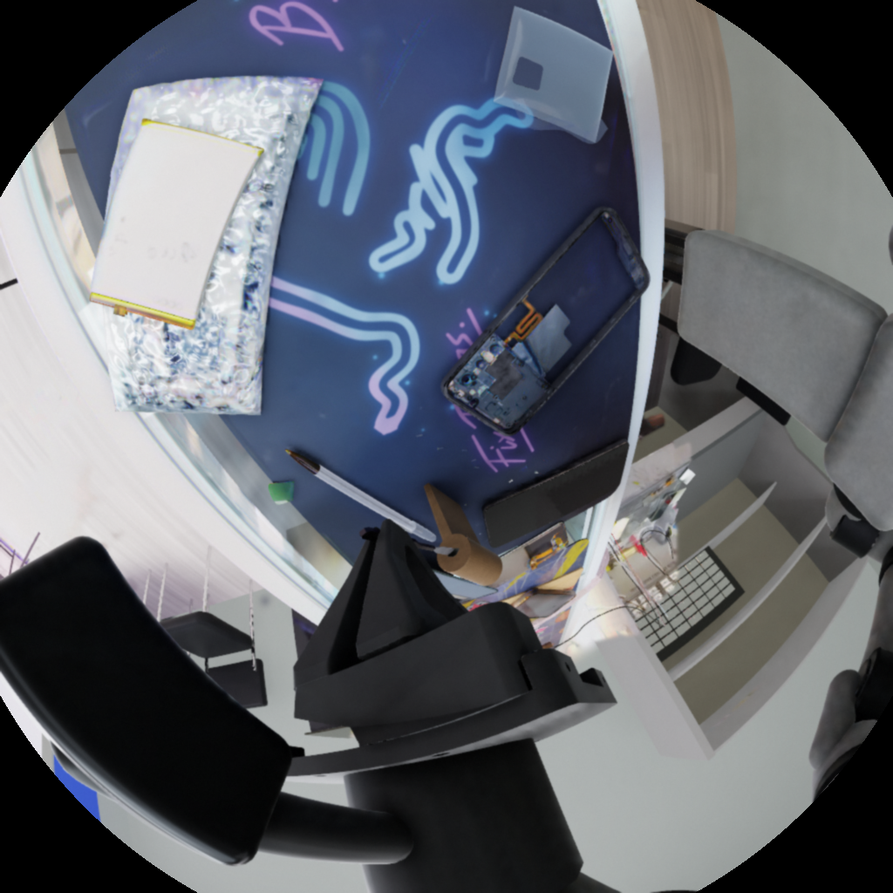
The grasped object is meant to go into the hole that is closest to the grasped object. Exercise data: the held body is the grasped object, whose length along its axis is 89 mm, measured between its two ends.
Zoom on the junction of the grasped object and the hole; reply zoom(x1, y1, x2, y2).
zoom(410, 490, 510, 590)
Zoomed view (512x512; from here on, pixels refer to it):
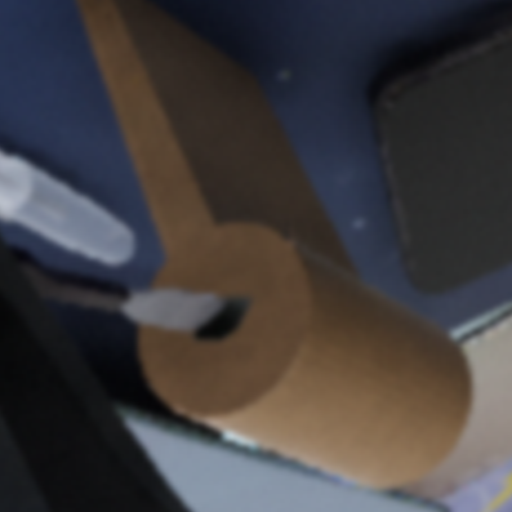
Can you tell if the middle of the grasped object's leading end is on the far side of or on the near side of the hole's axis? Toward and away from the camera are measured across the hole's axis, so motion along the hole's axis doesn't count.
near side
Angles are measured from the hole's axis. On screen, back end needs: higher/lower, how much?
Higher, 6°
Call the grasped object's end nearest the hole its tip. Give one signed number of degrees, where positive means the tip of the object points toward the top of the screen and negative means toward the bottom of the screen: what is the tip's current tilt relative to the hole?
6
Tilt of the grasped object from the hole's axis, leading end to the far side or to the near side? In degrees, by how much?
far side, 15°
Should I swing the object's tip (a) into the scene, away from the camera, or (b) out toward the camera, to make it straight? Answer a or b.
b
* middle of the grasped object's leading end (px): [211, 316]
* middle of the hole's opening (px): [221, 318]
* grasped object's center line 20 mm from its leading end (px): [140, 301]
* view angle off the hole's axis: 37°
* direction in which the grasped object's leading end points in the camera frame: [0.40, 0.35, 0.85]
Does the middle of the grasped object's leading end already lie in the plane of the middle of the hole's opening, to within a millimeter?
no
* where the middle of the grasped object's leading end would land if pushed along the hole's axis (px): [253, 337]
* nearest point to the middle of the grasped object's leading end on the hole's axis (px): [179, 297]
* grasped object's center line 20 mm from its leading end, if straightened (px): [113, 266]
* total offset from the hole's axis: 6 mm
